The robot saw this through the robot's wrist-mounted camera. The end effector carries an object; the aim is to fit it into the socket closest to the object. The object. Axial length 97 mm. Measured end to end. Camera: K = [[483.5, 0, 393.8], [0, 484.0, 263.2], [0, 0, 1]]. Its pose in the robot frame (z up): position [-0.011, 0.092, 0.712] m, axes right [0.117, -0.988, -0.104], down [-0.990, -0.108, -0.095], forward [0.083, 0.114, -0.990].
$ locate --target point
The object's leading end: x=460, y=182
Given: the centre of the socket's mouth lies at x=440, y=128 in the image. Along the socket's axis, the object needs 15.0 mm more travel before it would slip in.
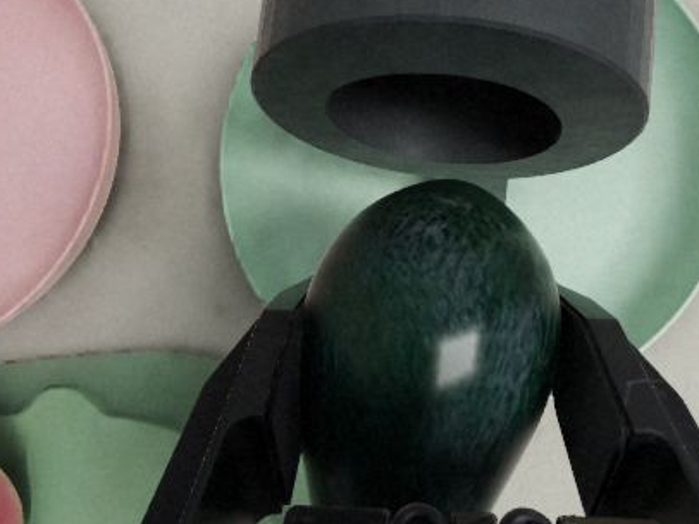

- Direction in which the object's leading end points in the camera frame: [0.22, -0.97, 0.08]
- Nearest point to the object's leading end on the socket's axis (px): x=434, y=186
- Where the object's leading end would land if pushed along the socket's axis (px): x=467, y=121
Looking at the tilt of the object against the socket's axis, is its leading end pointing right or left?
Right
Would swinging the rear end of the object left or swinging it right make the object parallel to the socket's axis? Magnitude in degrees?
Right, 5.9 degrees
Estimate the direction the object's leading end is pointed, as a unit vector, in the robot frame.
[0.99, -0.10, -0.01]
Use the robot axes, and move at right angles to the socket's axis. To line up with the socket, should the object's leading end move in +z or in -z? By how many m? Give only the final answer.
-z, 0.0063 m
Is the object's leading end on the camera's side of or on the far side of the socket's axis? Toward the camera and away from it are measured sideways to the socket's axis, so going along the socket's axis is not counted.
Camera's side
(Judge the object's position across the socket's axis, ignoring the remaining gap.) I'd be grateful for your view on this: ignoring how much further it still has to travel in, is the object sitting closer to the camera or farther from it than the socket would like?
closer
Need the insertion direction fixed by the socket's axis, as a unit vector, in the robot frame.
[1.00, 0.00, 0.00]
